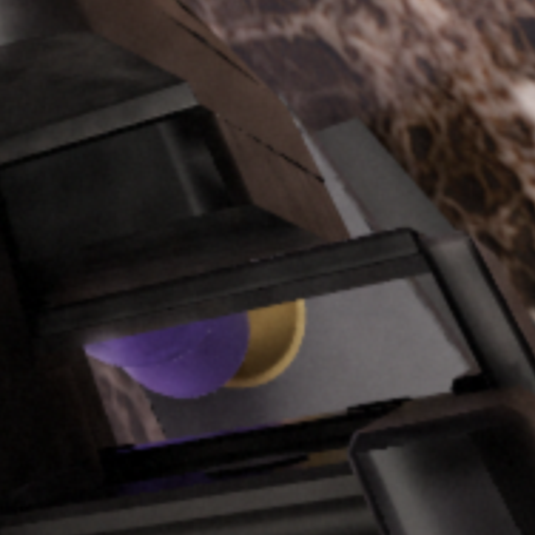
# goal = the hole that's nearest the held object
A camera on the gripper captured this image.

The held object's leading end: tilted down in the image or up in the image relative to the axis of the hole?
down
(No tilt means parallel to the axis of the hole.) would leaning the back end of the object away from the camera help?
no
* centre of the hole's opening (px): (216, 293)
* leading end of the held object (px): (175, 320)
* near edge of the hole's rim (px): (293, 339)
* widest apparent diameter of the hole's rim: 177 px
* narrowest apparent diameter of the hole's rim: 142 px
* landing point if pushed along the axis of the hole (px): (203, 335)
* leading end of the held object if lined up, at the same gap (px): (189, 276)
